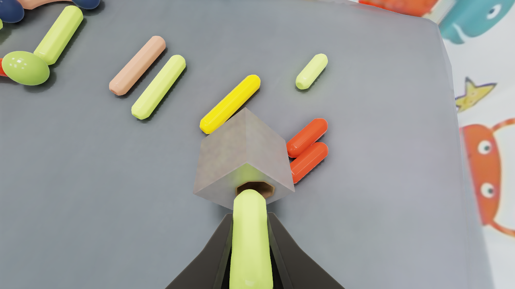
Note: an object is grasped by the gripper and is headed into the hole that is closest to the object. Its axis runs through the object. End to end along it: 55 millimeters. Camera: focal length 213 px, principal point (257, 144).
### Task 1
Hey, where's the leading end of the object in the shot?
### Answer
(249, 195)

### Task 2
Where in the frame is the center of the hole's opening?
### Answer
(254, 191)

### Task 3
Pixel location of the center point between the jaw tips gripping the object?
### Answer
(250, 222)

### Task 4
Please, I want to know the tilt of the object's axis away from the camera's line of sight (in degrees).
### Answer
51°

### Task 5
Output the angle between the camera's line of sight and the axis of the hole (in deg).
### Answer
60°

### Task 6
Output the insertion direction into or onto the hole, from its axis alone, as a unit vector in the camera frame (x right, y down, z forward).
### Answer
[-0.05, -0.74, 0.67]

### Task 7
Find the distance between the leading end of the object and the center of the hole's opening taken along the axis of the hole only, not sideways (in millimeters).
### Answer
1 mm

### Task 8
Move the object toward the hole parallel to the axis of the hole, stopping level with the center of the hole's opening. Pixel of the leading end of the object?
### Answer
(249, 193)

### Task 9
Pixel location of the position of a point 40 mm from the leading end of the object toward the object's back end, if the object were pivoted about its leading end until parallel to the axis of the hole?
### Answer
(251, 272)

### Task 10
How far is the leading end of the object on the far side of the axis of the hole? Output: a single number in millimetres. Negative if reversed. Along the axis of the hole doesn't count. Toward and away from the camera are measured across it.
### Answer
+2

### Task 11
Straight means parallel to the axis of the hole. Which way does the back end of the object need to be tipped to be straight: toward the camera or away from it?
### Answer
The back end needs to be tipped away from the camera.
